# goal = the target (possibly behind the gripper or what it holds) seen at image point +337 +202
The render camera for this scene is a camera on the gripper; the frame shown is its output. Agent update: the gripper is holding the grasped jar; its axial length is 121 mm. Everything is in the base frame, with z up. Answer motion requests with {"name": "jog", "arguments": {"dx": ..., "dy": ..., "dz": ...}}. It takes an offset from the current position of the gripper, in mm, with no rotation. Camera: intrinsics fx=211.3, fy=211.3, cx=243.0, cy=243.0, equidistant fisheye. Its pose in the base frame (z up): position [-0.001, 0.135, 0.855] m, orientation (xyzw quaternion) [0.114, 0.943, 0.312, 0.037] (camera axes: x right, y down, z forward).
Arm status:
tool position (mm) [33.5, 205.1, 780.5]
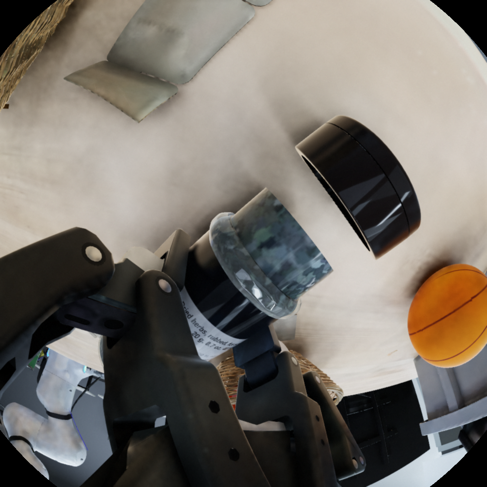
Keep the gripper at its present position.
{"name": "jog", "arguments": {"dx": 0.0, "dy": 0.0, "dz": 0.0}}
